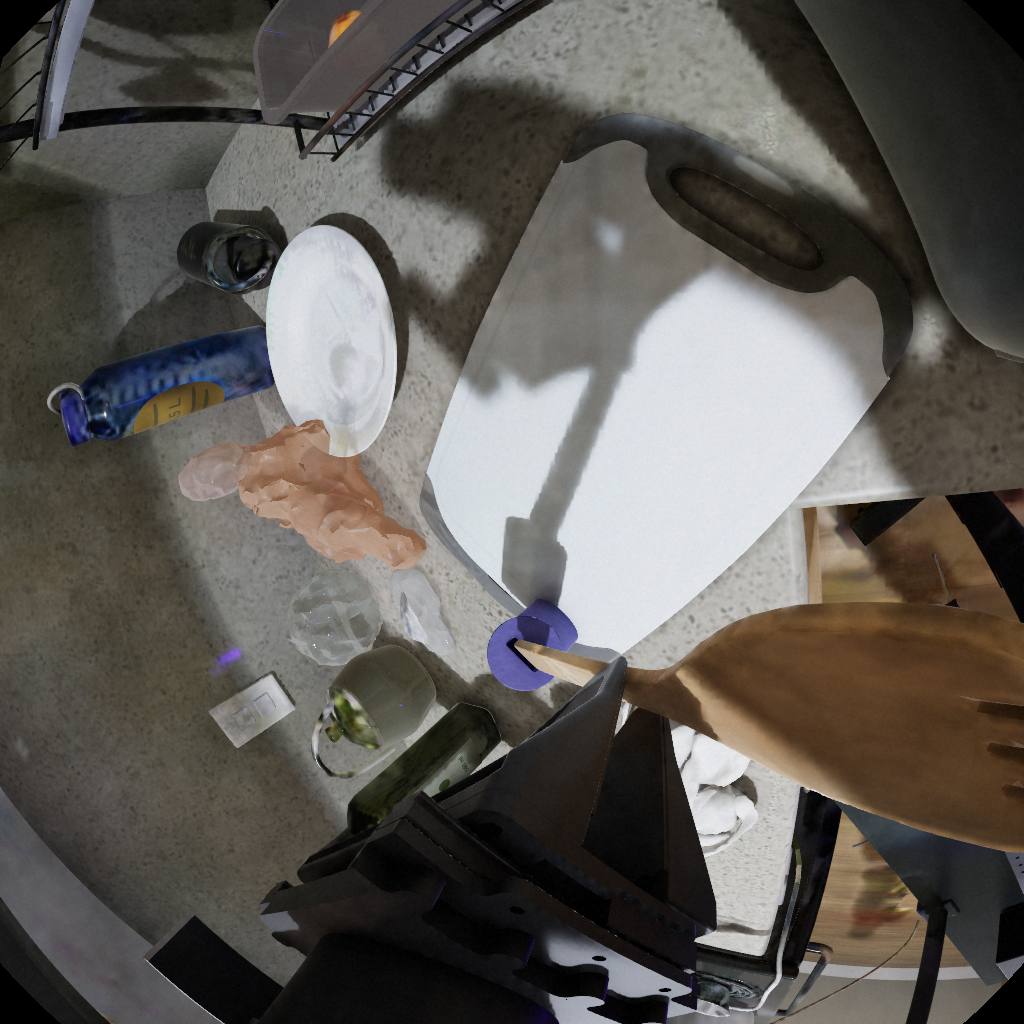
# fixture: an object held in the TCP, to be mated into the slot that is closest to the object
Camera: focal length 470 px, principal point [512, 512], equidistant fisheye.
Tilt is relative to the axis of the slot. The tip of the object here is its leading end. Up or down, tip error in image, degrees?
Up 5°
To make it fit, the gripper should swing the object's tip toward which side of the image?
Right
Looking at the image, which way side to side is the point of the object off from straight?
Left
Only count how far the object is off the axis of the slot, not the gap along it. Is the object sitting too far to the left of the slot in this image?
No
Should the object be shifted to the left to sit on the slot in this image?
Yes
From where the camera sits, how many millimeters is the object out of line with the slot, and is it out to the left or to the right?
2 mm, to the right
